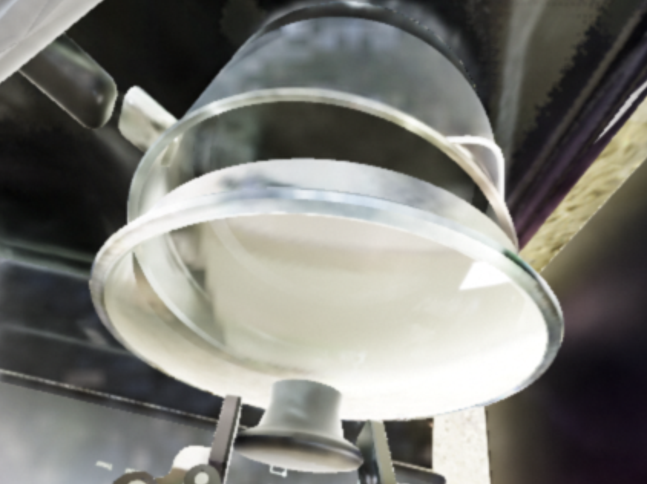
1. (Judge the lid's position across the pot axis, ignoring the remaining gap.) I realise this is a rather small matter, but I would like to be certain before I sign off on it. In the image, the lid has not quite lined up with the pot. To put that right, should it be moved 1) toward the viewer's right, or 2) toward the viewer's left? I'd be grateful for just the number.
2
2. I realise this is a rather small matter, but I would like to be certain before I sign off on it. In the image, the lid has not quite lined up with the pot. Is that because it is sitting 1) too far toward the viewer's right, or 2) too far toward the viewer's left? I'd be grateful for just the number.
1
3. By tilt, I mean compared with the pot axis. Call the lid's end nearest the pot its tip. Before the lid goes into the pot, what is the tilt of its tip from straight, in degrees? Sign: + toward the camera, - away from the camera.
+5°
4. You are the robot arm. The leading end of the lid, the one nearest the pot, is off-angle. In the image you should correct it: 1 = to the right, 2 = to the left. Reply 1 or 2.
1
